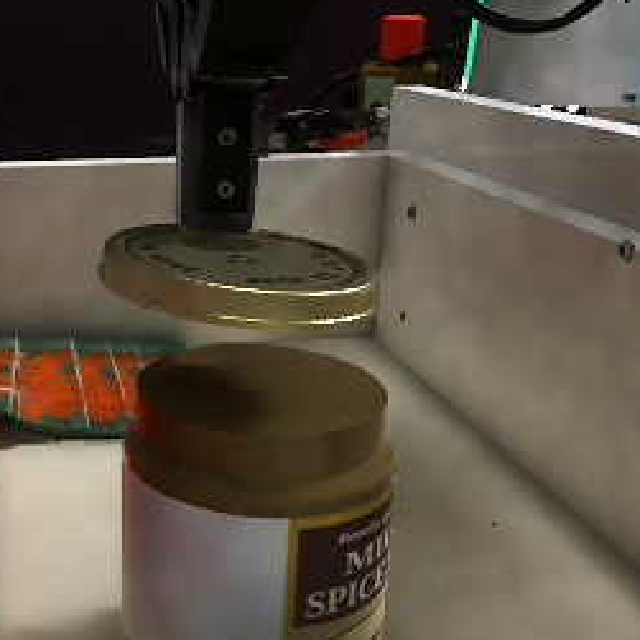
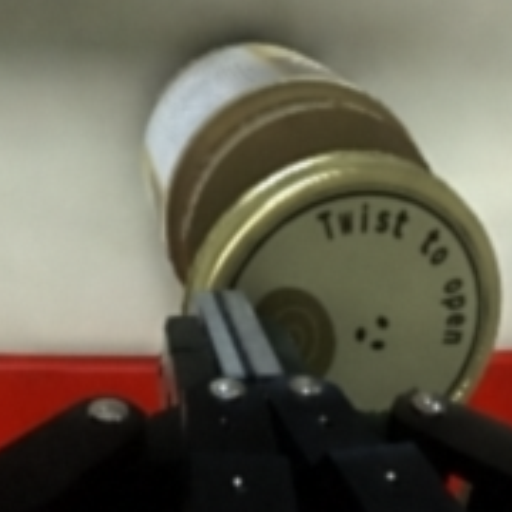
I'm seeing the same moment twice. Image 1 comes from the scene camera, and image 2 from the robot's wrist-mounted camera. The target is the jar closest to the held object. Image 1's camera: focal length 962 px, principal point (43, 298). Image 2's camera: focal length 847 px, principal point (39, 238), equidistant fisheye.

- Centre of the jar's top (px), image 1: (258, 385)
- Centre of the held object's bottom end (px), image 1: (234, 286)
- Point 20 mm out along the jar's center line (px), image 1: (261, 314)
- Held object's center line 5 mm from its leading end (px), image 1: (237, 268)
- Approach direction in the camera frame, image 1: [0.02, 0.96, 0.29]
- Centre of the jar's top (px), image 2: (320, 240)
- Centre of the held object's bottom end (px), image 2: (343, 316)
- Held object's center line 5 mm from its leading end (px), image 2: (350, 324)
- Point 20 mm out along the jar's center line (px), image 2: (345, 273)
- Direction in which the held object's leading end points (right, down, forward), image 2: [0.01, -0.27, 0.96]
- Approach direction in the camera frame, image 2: [0.02, -0.36, 0.93]
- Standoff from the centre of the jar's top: 27.4 mm
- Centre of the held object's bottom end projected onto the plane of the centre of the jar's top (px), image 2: (310, 267)
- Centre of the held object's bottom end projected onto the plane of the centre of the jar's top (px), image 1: (231, 383)
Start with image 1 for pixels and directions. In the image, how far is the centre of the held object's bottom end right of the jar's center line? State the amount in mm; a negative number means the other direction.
-7.3
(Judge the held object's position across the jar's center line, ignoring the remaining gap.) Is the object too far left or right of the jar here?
left
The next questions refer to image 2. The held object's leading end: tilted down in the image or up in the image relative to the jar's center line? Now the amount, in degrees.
Down, 5°
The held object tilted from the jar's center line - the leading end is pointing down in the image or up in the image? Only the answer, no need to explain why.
Down
